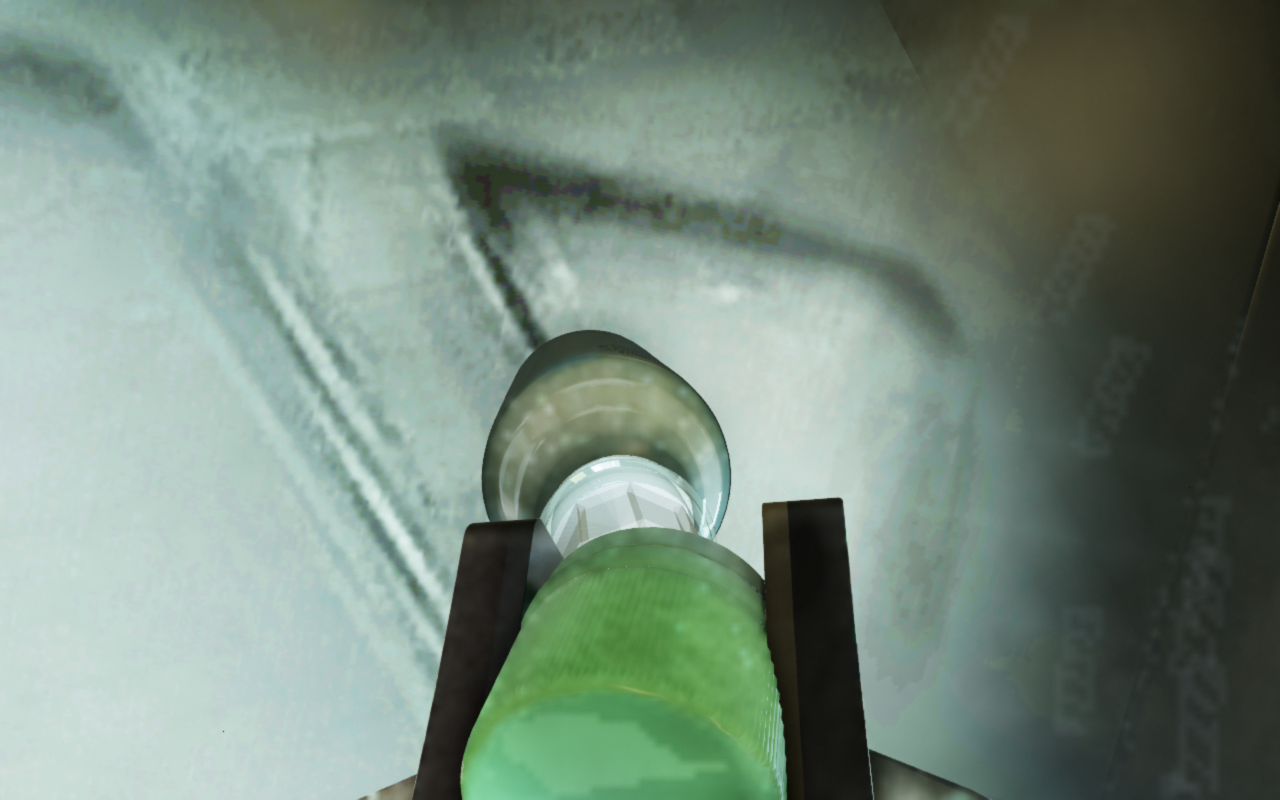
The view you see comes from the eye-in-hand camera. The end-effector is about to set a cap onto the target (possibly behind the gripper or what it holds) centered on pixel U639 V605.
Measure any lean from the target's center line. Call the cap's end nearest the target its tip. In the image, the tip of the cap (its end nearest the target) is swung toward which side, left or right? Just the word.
right
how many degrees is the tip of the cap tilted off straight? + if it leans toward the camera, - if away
+9°
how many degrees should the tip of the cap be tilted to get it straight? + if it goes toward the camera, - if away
-9°
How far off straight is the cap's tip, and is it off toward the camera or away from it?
9°, toward the camera
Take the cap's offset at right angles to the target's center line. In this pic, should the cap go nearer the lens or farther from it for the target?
Farther
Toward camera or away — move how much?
2.9 mm away from the camera.
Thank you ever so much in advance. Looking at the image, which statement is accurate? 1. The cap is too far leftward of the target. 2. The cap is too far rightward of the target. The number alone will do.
2
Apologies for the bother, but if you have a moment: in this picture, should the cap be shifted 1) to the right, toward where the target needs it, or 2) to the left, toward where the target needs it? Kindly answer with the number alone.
2
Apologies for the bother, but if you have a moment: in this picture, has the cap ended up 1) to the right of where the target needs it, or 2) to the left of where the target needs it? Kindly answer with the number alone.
1
